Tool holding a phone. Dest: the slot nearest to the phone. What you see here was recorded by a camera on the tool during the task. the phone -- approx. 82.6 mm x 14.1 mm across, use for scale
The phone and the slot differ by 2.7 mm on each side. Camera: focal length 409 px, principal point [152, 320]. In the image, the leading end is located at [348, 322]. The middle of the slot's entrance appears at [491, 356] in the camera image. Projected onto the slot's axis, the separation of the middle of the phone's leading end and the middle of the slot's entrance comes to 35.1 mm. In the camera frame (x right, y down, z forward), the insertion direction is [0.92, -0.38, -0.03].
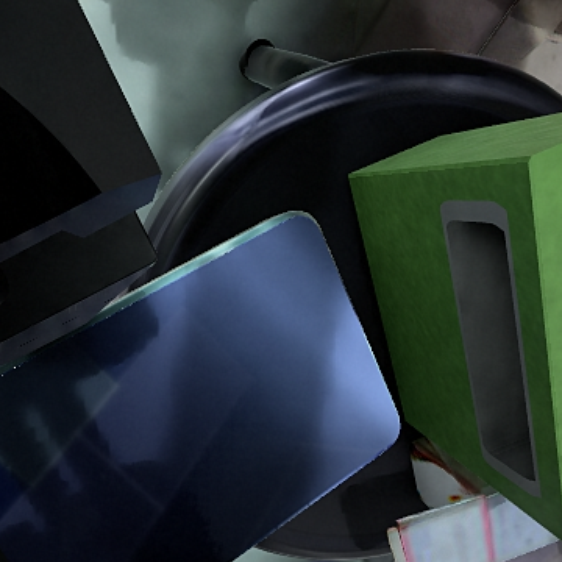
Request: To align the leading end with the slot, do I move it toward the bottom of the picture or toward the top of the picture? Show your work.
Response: Leading end at [348, 322], slot at [491, 356]
Gap along the axis ≈ 35.1 mm
Pushed straight in, it lands at [452, 280]
Its miss has a component of 86.6 px toward the top of the picture
Scale that way ≈ 3.38 px/mm
Offset = 86.6 / 3.38 = 25.6 mm
Answer: down
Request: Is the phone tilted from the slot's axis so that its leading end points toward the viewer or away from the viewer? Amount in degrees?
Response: away, 11°
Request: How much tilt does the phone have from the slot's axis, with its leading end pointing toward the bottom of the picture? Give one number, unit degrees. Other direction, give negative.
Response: -10
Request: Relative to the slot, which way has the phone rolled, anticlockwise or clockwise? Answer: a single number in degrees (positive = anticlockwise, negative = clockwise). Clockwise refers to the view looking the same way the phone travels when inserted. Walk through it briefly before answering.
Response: Across its leading end, its midline runs from [303, 215] to [390, 420]
Matched to the slot, that would run from [314, 213] to [377, 415]
So it's rolled about 8° anticlockwise
Answer: 8
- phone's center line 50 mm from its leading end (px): [220, 403]
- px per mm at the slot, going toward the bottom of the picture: 3.5
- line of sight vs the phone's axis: 57°
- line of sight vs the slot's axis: 57°
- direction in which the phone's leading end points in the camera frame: [0.86, -0.48, 0.20]
